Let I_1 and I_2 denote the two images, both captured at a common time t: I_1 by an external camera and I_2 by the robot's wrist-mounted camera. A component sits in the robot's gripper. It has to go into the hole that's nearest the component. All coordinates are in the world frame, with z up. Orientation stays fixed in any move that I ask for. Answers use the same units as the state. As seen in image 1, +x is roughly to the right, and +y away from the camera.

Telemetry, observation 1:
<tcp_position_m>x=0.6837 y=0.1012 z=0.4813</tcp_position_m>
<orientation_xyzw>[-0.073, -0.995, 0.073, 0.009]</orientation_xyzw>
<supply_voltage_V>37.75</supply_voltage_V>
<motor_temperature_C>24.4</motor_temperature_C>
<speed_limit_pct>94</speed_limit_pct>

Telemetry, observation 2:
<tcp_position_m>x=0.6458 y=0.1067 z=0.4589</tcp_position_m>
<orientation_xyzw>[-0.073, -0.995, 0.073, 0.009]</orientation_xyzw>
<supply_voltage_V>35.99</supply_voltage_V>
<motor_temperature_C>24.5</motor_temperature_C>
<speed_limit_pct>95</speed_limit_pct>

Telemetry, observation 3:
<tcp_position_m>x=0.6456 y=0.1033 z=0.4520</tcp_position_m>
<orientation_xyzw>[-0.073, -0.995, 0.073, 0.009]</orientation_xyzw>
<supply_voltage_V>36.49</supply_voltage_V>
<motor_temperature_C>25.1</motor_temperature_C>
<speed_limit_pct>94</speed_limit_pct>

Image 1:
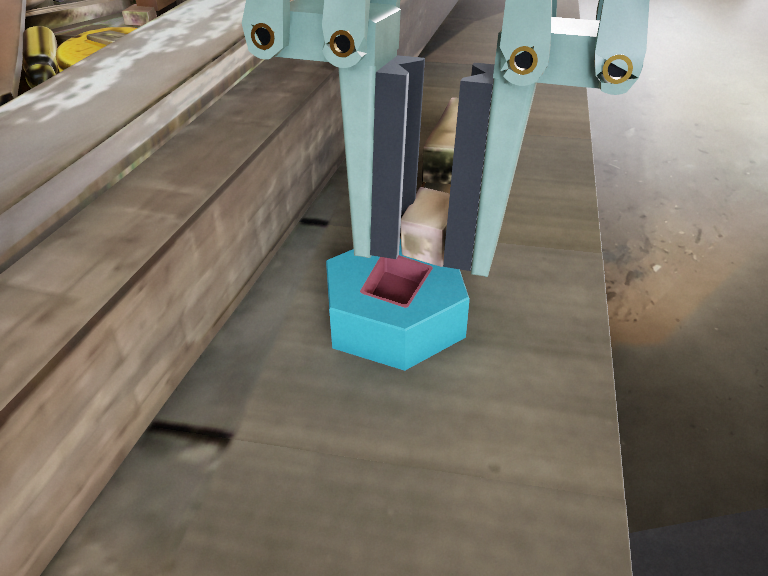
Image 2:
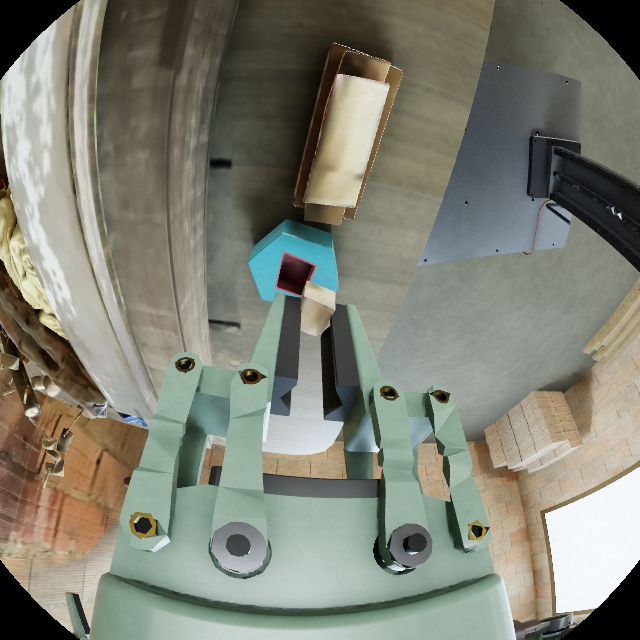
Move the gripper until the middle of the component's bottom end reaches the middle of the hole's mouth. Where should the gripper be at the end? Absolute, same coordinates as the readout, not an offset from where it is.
x=0.6346 y=0.1057 z=0.4358
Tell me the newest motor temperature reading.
25.1 C
